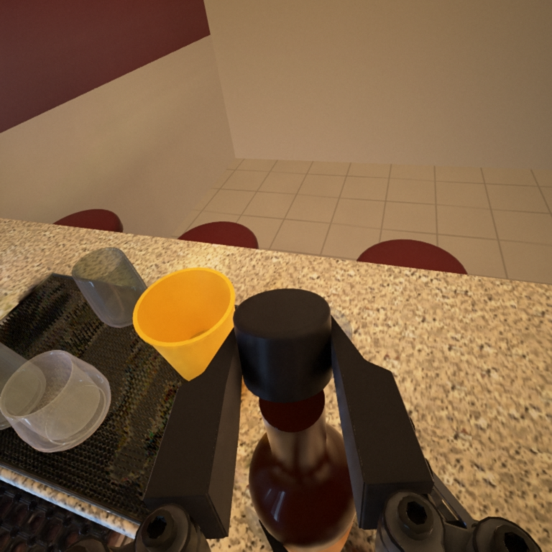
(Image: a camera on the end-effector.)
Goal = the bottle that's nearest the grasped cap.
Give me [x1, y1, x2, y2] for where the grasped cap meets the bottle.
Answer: [180, 270, 450, 540]
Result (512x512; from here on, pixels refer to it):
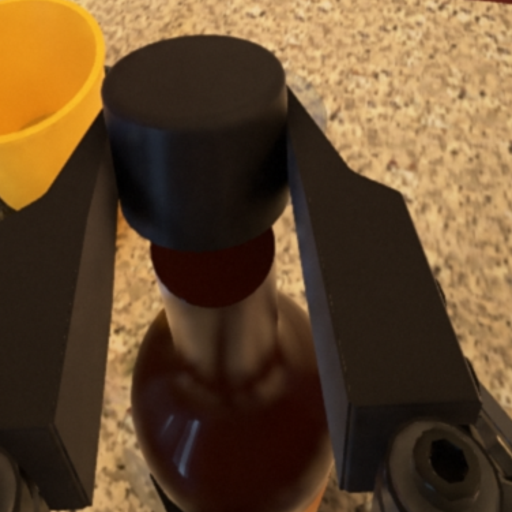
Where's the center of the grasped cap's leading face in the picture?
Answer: [203, 187]
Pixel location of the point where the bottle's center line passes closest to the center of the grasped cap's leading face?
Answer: [200, 167]
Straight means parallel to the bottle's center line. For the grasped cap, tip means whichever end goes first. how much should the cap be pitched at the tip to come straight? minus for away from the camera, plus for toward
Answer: -21°
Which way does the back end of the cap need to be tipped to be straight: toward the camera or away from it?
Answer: The back end needs to be tipped toward the camera.
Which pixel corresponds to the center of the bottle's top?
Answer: [211, 240]
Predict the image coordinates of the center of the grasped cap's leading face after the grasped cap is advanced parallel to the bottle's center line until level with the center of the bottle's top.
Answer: [215, 258]
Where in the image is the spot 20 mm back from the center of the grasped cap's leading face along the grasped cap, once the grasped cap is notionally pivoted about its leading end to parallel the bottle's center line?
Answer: [194, 123]
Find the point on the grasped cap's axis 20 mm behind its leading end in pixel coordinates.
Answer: [193, 92]
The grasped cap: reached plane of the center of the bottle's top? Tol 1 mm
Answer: No
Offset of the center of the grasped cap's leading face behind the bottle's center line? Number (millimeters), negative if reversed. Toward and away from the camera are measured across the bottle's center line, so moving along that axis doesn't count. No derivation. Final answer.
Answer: -4.1
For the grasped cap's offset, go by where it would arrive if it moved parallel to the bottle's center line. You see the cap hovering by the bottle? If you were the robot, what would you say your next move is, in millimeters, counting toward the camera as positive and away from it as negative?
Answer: -4.1 mm
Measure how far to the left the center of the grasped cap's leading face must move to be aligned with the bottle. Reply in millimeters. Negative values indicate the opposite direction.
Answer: 0.1
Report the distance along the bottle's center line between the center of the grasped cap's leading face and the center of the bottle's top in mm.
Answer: 30.3 mm
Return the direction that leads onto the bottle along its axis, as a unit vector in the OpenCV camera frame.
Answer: [0.10, 0.71, 0.70]
